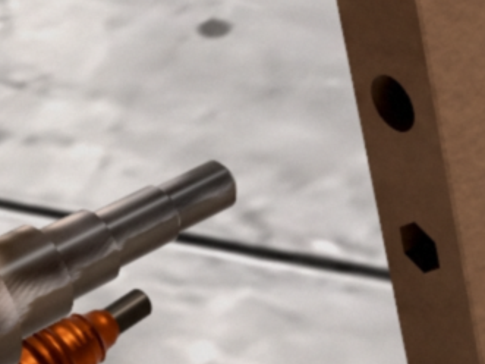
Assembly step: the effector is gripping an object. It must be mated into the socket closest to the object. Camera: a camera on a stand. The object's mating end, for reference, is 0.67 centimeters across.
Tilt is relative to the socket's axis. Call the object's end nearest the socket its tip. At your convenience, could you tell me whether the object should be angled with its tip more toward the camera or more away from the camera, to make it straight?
Toward
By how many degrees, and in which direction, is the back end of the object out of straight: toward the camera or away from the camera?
4°, toward the camera
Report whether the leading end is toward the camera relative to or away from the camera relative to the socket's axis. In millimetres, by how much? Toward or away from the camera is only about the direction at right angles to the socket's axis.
1.8 mm toward
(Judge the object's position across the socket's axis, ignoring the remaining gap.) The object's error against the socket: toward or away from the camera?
Toward
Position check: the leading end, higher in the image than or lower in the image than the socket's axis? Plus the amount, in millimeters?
1.8 mm higher
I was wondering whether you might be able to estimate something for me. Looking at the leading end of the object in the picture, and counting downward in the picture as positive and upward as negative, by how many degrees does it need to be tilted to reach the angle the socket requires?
-3°
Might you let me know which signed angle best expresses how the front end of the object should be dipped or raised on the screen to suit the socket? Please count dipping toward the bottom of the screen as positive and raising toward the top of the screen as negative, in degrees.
-3°
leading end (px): (224, 181)
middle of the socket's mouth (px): (392, 103)
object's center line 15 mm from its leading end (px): (117, 234)
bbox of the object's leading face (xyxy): [207, 158, 241, 205]
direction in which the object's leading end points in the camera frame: [0.70, -0.33, 0.63]
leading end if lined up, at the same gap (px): (225, 199)
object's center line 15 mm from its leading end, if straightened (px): (117, 242)
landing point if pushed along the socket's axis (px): (392, 86)
